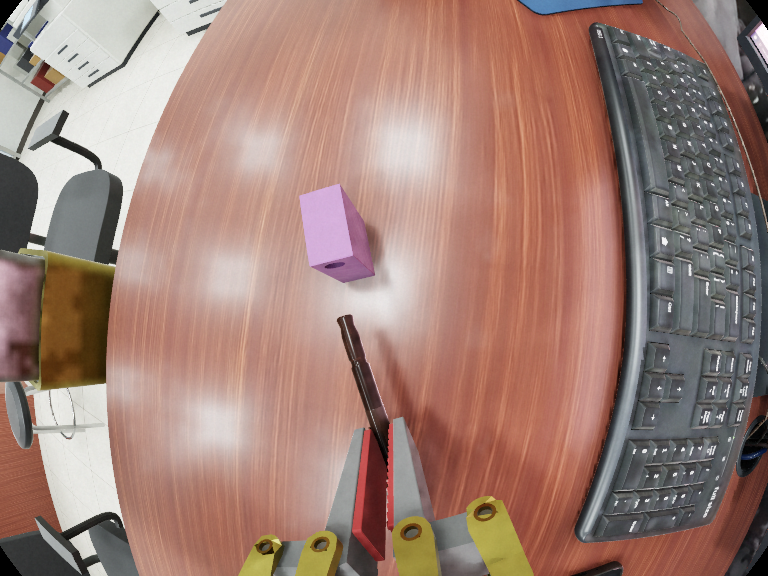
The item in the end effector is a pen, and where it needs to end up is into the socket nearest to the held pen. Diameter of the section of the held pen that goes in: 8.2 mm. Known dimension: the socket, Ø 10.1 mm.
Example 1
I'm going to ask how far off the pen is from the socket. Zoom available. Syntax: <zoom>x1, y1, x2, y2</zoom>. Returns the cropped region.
<zoom>240, 230, 410, 400</zoom>
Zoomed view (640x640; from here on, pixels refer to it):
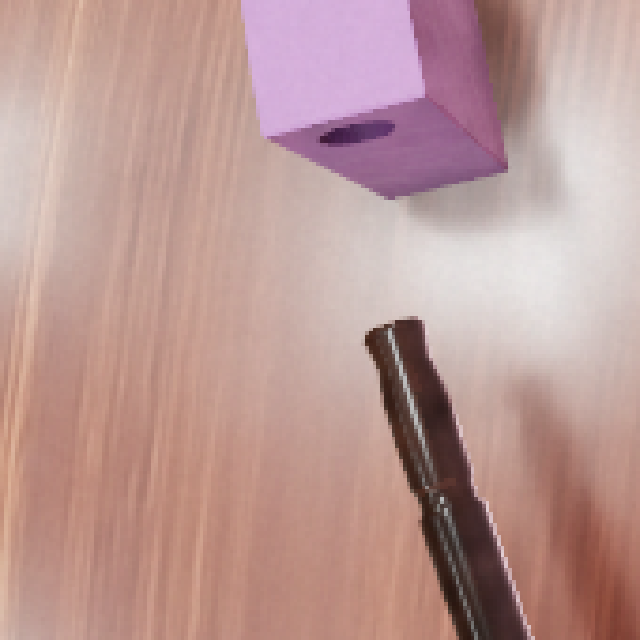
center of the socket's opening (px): [357, 133]
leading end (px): [392, 325]
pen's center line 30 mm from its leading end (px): [467, 559]
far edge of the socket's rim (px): [359, 142]
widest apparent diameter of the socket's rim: 79 px
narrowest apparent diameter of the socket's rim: 19 px
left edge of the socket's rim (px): [318, 140]
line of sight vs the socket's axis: 76°
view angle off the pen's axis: 82°
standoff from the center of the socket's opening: 0.0247 m
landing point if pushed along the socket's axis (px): [356, 133]
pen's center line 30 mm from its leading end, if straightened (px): [441, 564]
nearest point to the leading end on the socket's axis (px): [393, 325]
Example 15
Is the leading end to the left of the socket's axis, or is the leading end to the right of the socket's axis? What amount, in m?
left, 0.0001 m
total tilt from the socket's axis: 7°
